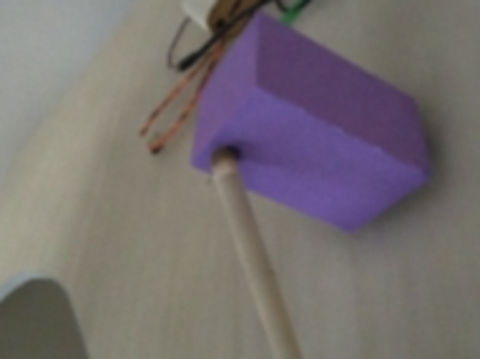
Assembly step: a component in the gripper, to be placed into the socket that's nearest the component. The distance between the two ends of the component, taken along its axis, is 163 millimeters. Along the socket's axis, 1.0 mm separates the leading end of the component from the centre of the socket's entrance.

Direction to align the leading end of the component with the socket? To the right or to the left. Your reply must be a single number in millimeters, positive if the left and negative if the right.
-3.5
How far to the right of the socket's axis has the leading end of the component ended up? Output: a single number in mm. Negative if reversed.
-3.5
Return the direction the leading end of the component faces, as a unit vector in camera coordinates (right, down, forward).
[-0.26, -0.81, 0.53]
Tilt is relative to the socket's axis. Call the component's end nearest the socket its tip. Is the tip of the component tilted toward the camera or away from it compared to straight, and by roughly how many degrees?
Toward the camera, 4°
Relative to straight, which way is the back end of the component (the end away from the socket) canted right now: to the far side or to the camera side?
Far side
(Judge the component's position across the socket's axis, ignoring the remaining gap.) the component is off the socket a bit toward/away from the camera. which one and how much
toward, 3.0 mm
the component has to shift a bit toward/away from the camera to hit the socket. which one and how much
away, 3.0 mm
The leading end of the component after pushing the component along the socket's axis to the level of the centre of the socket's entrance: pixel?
(219, 149)
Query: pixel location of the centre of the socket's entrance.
(228, 155)
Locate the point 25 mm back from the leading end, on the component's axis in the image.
(238, 208)
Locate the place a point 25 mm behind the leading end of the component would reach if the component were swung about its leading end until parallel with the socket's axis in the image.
(213, 207)
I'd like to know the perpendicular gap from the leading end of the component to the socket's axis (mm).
4.6 mm
